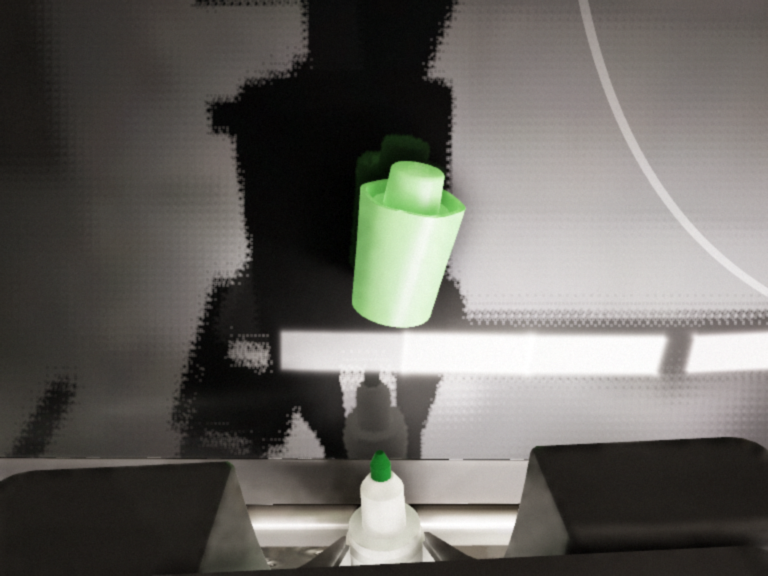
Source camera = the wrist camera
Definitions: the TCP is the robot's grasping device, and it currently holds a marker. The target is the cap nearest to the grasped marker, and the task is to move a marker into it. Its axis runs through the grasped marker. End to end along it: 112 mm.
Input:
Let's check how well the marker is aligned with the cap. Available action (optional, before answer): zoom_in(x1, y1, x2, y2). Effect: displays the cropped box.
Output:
zoom_in(190, 146, 620, 576)
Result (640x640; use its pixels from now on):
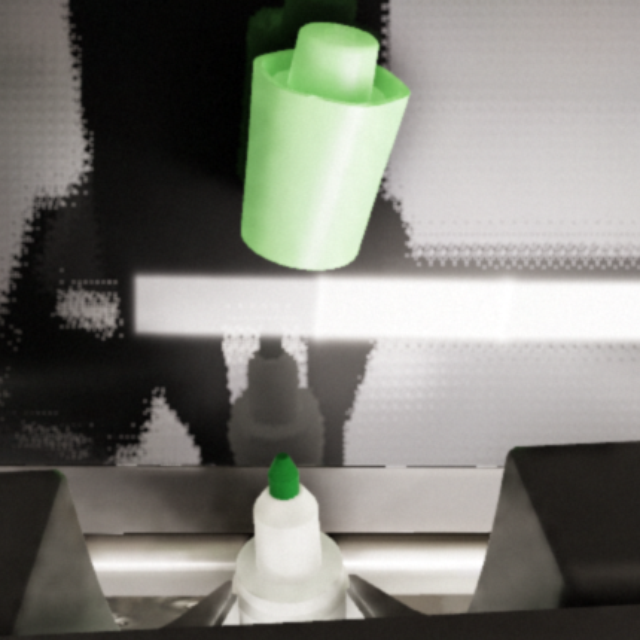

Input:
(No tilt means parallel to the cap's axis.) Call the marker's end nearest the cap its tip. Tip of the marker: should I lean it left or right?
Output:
Right.

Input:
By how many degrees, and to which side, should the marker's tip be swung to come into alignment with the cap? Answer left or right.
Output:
13 degrees, right

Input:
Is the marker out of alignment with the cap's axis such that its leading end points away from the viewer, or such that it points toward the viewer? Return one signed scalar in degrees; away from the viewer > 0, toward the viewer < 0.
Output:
+2

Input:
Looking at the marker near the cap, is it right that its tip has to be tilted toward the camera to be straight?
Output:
Yes

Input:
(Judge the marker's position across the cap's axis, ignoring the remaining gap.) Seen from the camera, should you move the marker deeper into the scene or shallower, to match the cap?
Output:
Deeper

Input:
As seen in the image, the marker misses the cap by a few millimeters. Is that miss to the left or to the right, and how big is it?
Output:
To the right, 3.5 mm

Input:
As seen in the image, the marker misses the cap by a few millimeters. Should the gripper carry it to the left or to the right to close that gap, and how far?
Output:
To the left, 3.5 mm
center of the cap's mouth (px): (299, 239)
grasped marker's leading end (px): (282, 455)
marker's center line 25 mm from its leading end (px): (291, 592)
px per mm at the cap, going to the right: 7.6
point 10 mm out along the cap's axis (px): (287, 302)
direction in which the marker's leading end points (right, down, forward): [-0.05, -0.92, -0.39]
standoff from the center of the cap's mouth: 30.6 mm
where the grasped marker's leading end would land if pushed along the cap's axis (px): (321, 268)
